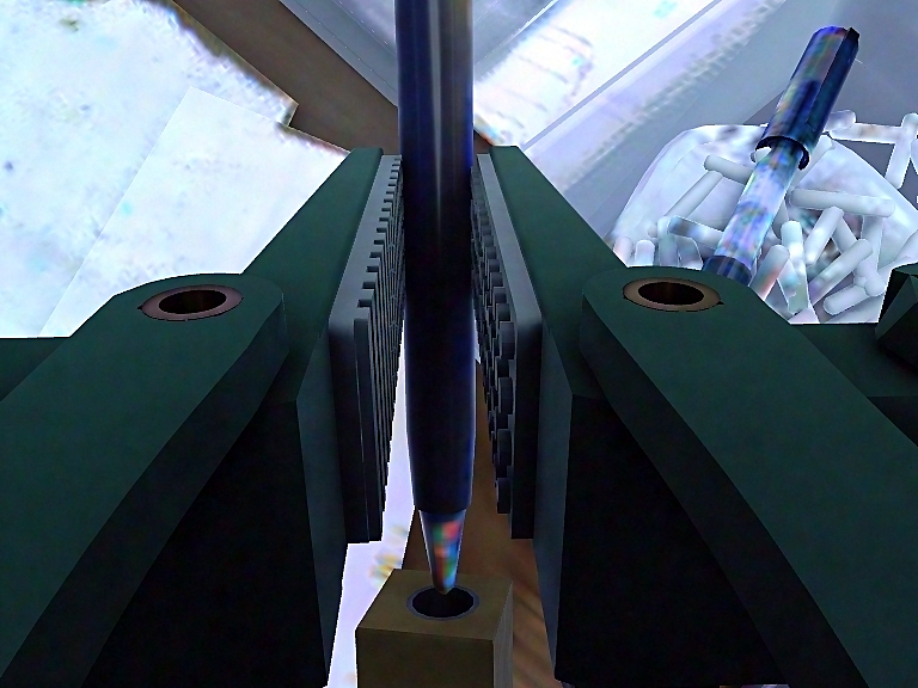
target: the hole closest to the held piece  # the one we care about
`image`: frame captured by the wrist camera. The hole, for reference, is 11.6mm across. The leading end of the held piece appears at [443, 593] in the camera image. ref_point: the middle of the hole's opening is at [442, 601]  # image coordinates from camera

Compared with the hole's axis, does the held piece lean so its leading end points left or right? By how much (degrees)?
0 deg
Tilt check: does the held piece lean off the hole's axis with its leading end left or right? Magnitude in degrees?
0 deg
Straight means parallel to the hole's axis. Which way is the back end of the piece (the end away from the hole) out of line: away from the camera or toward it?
Toward it
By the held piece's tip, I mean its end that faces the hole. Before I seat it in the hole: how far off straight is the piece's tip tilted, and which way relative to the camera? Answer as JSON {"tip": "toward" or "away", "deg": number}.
{"tip": "away", "deg": 4}
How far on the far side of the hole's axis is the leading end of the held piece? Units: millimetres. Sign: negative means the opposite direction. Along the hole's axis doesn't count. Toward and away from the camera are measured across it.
-2
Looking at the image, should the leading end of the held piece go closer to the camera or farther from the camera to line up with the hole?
farther
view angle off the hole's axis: 62 deg
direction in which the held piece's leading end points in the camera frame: [0.01, 0.97, 0.24]
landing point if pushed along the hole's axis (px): [444, 606]
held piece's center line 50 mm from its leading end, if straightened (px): [437, 324]
